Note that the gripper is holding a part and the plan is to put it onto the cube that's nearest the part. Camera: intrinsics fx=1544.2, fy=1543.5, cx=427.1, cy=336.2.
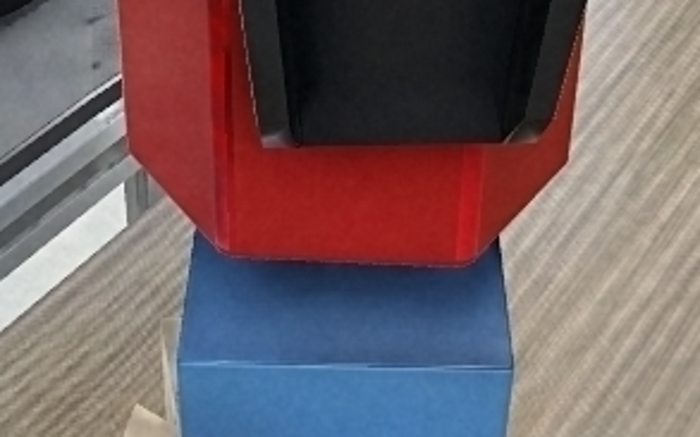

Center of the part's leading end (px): (349, 158)
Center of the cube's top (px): (347, 265)
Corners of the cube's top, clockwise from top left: (199, 173), (495, 182), (518, 371), (172, 363)
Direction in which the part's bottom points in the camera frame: [-0.05, 0.80, 0.59]
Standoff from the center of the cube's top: 4 mm
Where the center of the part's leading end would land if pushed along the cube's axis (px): (348, 190)

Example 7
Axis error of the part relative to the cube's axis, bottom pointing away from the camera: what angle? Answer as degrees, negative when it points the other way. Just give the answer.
-3

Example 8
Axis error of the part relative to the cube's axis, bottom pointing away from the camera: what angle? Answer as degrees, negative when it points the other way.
-3

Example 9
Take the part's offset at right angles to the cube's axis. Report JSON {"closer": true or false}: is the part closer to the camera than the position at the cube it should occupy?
{"closer": false}

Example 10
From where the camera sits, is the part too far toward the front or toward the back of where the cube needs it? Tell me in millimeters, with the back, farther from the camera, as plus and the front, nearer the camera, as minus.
+13 mm
